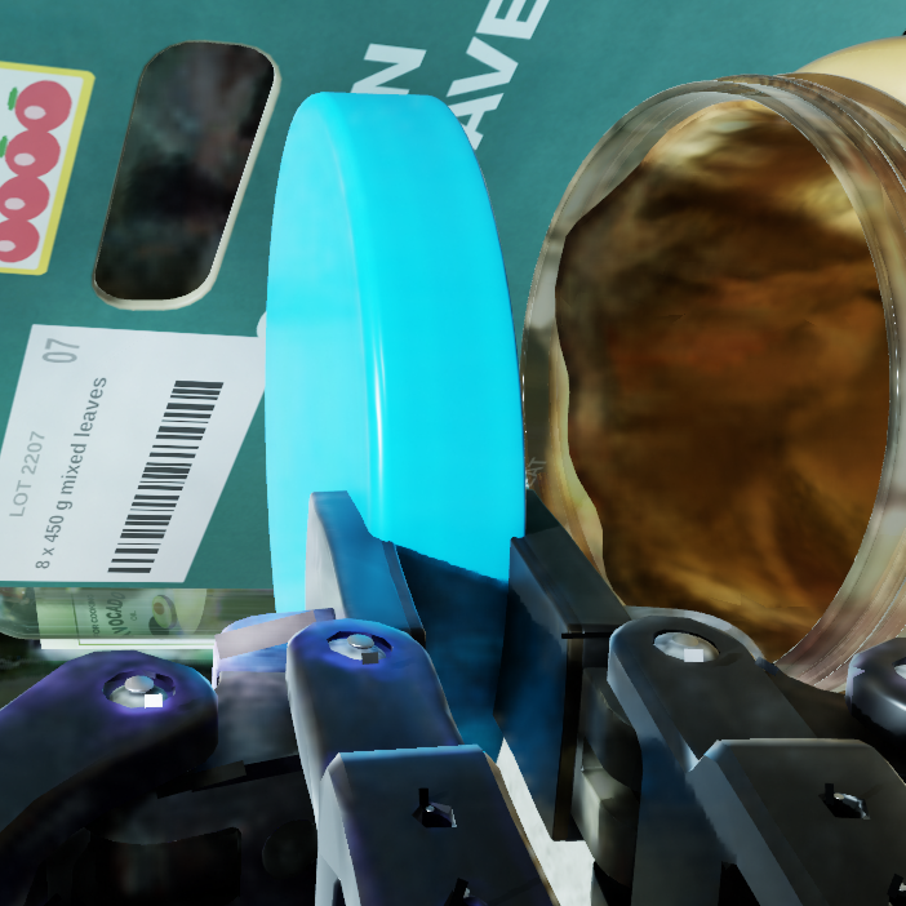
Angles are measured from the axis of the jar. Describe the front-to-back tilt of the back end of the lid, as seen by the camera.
Leaning away from the camera

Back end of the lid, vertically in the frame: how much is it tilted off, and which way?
4°, down

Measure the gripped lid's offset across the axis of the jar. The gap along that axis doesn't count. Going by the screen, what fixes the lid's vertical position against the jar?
Bring it higher

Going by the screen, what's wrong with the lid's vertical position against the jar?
It's low

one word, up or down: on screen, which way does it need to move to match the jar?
up

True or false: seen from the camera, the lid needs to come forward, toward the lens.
True
